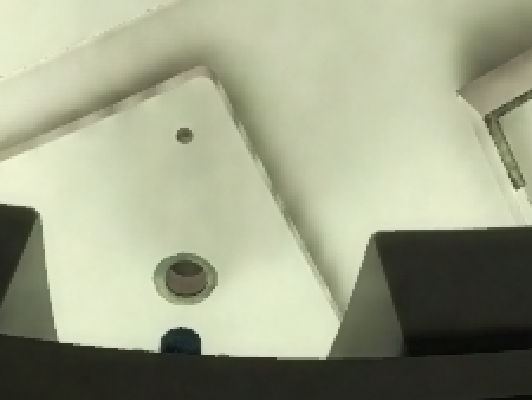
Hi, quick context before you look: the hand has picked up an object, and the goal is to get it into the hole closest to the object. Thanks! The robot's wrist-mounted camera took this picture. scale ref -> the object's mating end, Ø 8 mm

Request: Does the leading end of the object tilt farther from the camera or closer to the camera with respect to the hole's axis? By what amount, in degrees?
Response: Hard to tell from this view: somewhere between 0 degrees and 33 degrees farther. A closer look or another angle would help.
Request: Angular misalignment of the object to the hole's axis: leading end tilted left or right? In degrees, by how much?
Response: Unclear from this view: somewhere between 27 degrees left and 6 degrees right. I'd look again from closer, or from another side.
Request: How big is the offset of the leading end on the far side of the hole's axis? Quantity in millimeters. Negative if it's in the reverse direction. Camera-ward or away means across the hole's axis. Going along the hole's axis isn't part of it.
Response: 8
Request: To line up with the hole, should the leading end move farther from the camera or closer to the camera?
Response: closer
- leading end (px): [180, 343]
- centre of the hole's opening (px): [185, 279]
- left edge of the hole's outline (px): [164, 277]
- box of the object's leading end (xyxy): [160, 325, 201, 360]
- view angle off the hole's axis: 27 degrees
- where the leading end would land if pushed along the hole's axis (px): [183, 309]
